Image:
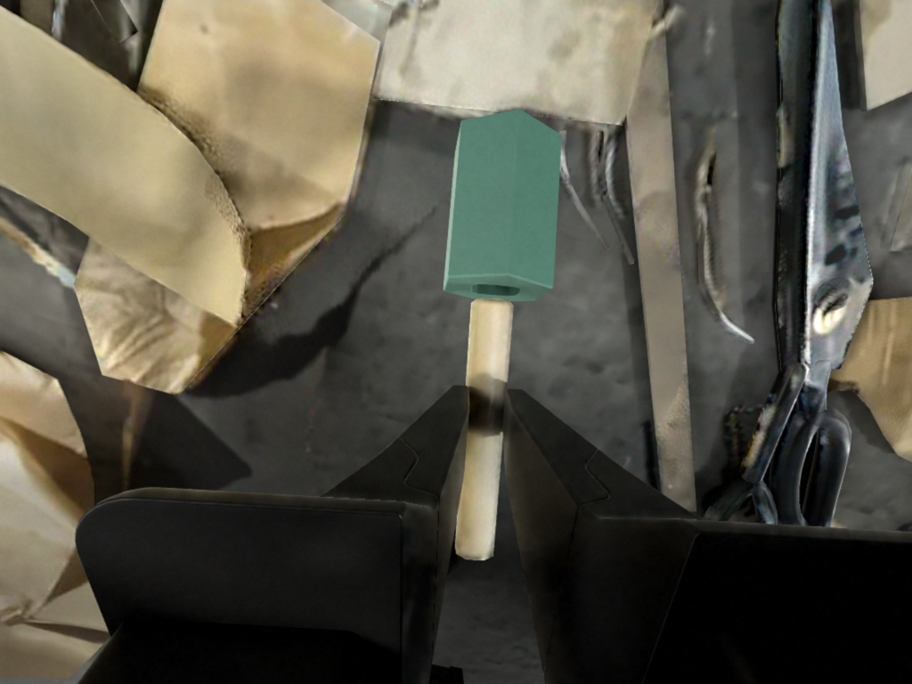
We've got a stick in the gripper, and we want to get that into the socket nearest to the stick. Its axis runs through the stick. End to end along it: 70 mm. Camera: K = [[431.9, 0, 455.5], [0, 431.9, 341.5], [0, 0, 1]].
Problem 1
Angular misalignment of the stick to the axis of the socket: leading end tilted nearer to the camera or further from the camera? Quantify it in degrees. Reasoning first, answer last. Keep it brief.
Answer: If it were straight, the stick would be seen about 77° from end-on
It's seen about 93° from end-on
Its rear end leans 93 - 77 = 16° further from the camera, so its leading end points nearer to the camera
=> Nearer, 16°
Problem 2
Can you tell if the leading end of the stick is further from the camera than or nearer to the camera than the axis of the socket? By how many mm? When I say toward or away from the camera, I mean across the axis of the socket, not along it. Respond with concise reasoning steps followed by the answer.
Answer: Leading end at (492, 299), socket at (495, 290)
Gap along the axis ≈ 3.9 mm
Pushed straight in, it lands at (493, 284)
Its miss has a component of 6.0 px nearer to the camera
Scale that way ≈ 0.94 px/mm
Offset = 6.0 / 0.94 = 6.4 mm
=> Nearer, 6.4 mm
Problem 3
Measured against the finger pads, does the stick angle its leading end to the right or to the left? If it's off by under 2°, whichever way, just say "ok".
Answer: ok
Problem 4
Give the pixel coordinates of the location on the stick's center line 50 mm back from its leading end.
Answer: (479, 483)
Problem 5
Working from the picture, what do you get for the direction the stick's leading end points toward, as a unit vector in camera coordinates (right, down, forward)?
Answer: [0.06, -0.99, -0.16]
